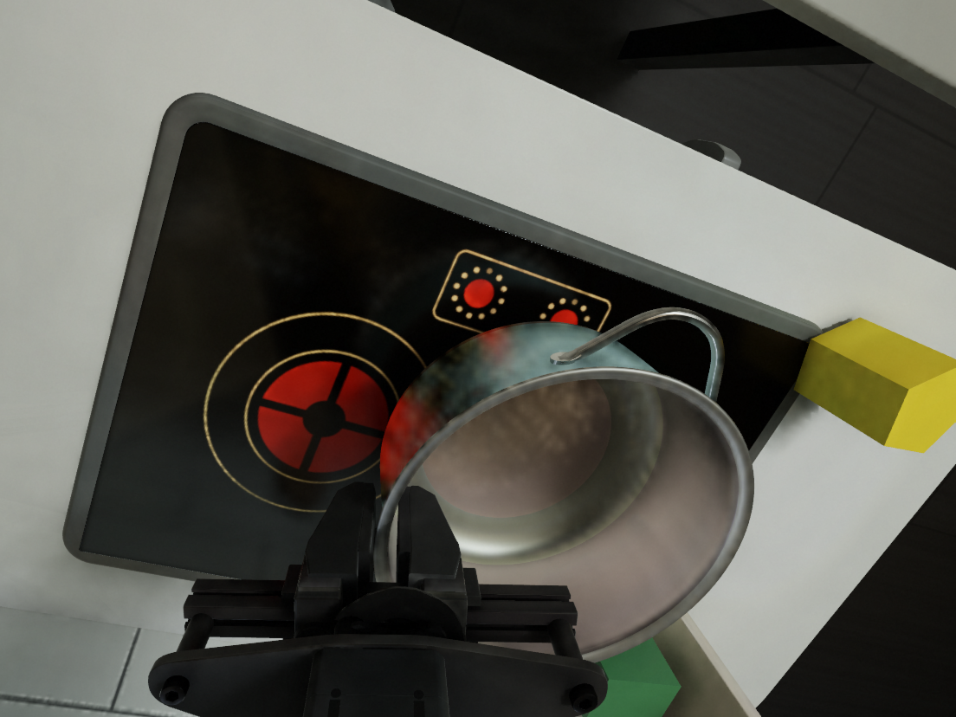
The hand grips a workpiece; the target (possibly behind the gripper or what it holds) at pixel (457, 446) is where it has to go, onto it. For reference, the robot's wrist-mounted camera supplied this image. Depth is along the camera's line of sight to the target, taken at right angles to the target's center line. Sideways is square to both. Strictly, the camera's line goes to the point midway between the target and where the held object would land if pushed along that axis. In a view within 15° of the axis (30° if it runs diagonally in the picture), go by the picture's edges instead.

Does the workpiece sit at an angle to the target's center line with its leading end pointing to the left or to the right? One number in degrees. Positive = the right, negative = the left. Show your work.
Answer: Leading end at [517, 439]
50 mm back along its center line: [565, 534]
If it were straight, that would be at [566, 532]
The difference has a component of 1.9 px to the left
At about 3.17 px/mm, that's 1.9 / 3.17 = 0.6 mm
Its back end leans asin(0.6 / 50) = 1° that way, so its leading end points to the right
So: 1

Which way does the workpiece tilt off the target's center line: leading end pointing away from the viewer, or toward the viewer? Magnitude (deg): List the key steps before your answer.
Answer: If it were straight, the workpiece would be seen about 39° from end-on
It's seen about 40° from end-on
Its back end leans 40 - 39 = 1° away from the viewer, so its leading end points toward the viewer
So: toward, 1°

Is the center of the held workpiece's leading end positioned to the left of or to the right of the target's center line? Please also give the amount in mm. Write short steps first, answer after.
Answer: Leading end at [517, 439], target at [457, 446]
Gap along the axis ≈ 11.1 mm
Pushed straight on, it lands at [508, 424]
Its miss has a component of 56.2 px to the right
Scale that way ≈ 2.41 px/mm
Offset = 56.2 / 2.41 = 23.3 mm
So: right, 23.3 mm

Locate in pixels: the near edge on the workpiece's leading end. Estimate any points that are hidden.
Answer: [476, 343]

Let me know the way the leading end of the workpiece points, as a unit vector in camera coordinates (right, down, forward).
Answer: [-0.12, -0.38, 0.92]

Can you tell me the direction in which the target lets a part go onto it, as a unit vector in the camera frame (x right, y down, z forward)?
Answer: [-0.13, -0.36, 0.92]

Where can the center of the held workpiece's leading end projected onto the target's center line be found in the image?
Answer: [463, 463]
